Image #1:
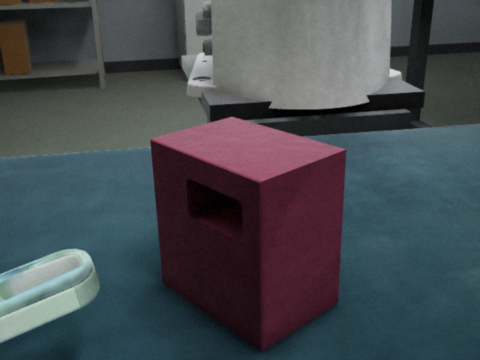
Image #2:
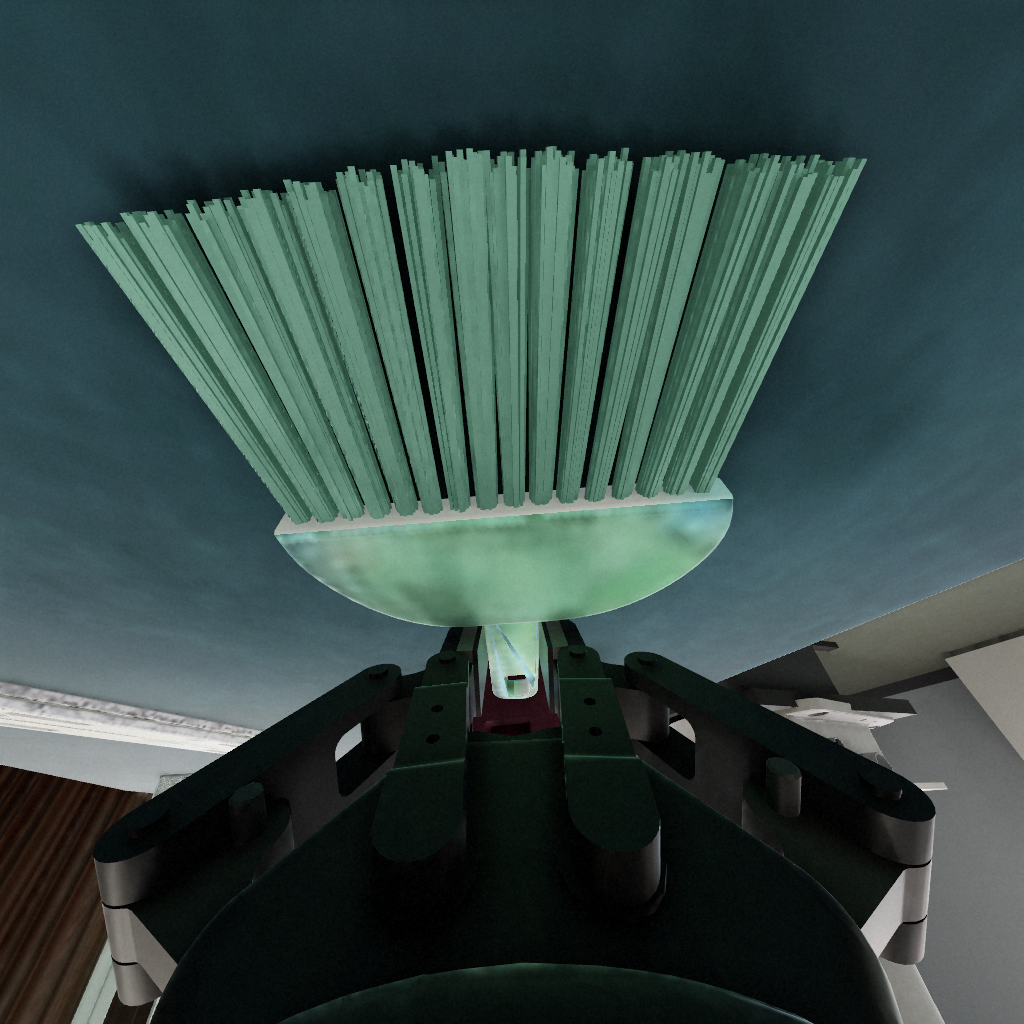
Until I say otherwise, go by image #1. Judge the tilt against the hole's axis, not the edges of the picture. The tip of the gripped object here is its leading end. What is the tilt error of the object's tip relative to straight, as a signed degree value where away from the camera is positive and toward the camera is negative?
-13°
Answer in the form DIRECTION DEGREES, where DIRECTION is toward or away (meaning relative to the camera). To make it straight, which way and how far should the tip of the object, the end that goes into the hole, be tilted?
away 13
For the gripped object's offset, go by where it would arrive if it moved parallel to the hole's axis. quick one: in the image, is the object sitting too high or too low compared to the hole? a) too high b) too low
b
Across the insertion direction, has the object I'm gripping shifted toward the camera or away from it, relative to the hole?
It has shifted away from the camera.
